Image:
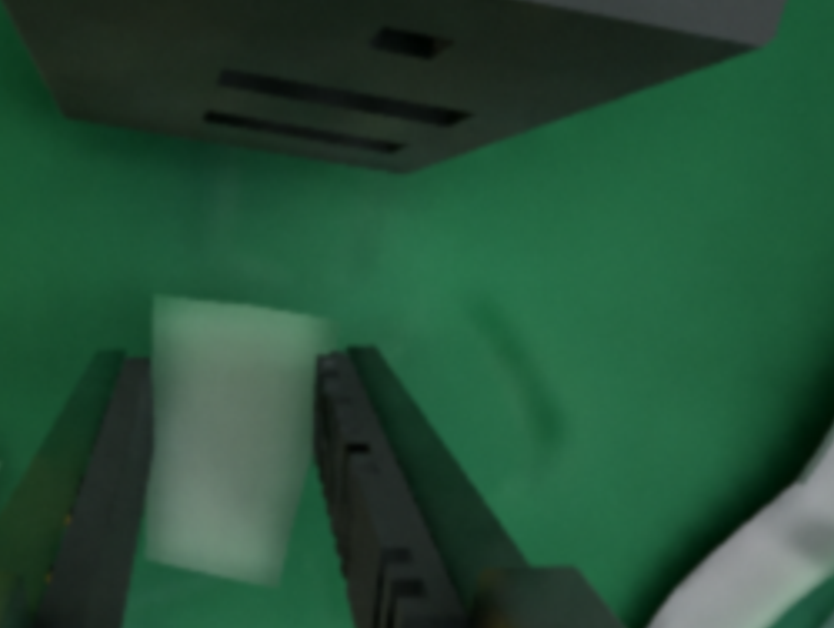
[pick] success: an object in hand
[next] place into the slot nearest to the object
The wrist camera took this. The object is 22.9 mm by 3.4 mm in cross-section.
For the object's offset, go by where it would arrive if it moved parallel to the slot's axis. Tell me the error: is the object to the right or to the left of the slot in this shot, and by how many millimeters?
To the left, 7.2 millimeters
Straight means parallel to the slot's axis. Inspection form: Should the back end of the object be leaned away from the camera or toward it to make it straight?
The back end should be leaned 4° away from the camera.
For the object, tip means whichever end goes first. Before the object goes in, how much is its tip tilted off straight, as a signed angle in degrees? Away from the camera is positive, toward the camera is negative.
+4°
